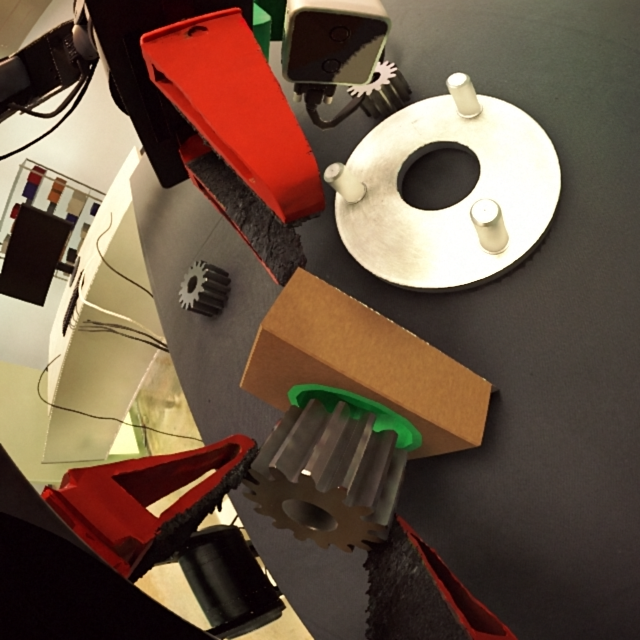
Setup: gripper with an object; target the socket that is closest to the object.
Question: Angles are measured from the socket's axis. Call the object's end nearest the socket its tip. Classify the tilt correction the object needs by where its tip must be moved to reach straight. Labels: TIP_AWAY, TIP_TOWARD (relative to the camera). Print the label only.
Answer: TIP_TOWARD

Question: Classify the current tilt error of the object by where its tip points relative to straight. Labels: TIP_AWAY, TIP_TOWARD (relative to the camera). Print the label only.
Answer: TIP_AWAY

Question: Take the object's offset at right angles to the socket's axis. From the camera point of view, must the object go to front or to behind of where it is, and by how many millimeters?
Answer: To behind, 10.1 mm

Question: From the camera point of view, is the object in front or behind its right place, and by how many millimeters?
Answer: In front, 10.1 mm

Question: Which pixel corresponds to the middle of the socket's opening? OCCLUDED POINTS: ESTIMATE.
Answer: (352, 422)

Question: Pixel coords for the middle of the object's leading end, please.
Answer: (340, 450)

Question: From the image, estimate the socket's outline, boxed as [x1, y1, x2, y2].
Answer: [296, 390, 412, 448]

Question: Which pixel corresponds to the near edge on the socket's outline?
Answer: (362, 400)

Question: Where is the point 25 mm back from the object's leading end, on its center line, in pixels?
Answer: (309, 515)

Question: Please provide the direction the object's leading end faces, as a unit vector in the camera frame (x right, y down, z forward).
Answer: [0.37, -0.45, 0.82]

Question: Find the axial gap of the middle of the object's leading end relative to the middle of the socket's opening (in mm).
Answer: 13.3 mm

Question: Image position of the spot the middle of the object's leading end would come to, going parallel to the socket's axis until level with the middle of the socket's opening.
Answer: (355, 413)

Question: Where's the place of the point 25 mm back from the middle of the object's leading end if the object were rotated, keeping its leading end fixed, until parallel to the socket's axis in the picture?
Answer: (307, 522)

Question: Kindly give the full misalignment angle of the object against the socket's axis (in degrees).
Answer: 24°
